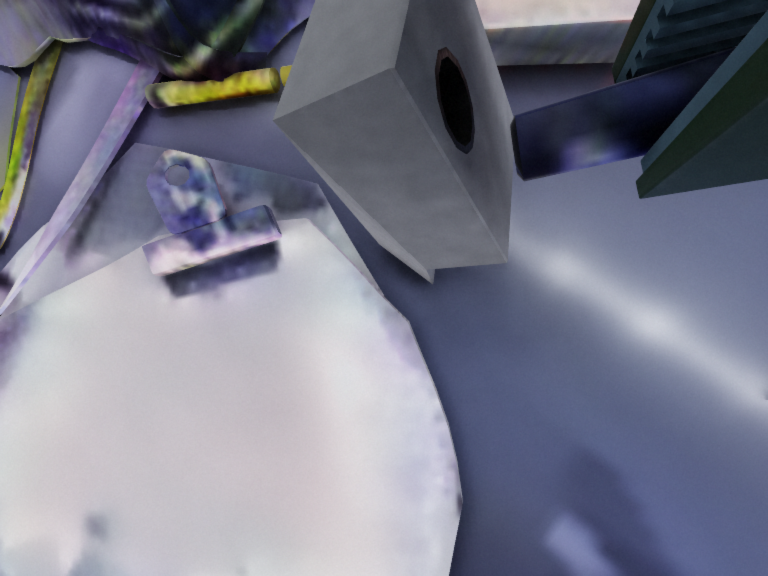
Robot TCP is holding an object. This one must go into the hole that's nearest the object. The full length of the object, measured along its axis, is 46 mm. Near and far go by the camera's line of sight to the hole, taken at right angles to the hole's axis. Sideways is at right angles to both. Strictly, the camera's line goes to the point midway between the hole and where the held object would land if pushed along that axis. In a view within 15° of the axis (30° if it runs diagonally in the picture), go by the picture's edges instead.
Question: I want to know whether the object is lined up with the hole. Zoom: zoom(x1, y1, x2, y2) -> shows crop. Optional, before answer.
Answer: zoom(280, 0, 720, 440)
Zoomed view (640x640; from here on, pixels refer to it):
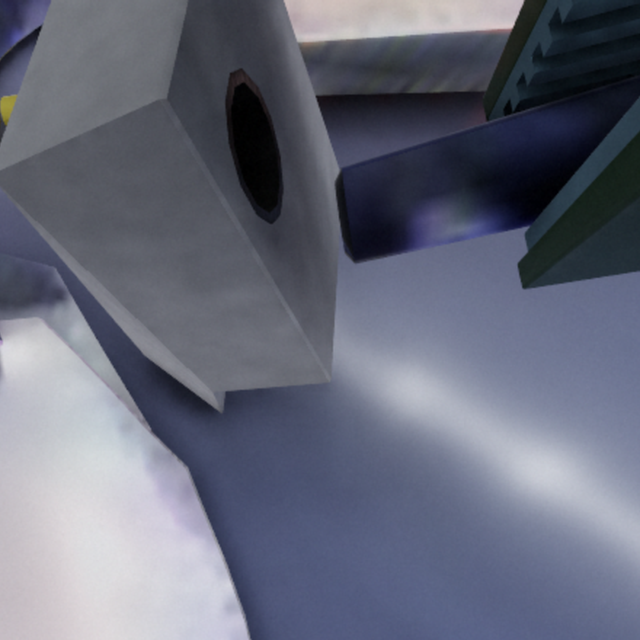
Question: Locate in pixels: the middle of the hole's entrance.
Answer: (257, 150)
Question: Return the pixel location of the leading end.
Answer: (339, 219)
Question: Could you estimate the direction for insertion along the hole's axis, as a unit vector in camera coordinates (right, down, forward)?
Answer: [-0.84, 0.05, 0.54]
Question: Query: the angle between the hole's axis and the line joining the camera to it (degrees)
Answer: 72°
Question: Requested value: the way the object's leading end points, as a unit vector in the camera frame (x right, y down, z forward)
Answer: [-0.91, 0.12, 0.40]
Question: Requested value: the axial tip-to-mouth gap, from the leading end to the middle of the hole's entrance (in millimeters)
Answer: 10.5 mm
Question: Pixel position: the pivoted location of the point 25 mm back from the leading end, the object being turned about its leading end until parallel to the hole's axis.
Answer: (576, 161)
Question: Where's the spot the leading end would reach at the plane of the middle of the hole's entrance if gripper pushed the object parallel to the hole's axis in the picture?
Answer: (265, 237)
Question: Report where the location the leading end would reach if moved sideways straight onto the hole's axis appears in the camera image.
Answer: (332, 125)
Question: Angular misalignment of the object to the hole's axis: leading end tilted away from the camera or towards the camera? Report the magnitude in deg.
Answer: Towards, 10°
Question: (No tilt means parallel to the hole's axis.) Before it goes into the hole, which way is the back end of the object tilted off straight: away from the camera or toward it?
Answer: The back end is tilted 10° away from the camera.
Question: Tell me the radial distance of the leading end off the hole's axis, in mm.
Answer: 12.2 mm
